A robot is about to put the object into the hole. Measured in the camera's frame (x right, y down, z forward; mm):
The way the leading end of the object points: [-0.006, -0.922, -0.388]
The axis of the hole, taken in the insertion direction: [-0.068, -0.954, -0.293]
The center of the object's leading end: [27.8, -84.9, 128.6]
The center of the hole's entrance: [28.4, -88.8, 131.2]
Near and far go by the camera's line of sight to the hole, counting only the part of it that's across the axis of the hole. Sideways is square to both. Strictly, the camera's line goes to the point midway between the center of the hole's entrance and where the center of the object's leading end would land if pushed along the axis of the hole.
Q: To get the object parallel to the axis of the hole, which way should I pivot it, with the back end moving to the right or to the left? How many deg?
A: Right, 5°
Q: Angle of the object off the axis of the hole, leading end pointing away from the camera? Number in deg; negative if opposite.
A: -5
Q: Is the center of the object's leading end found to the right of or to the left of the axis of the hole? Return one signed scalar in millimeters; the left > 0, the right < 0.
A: 0
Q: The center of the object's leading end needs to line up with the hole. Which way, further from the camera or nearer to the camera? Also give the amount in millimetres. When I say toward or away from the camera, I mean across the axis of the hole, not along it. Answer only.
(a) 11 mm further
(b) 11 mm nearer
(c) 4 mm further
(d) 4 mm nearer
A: c
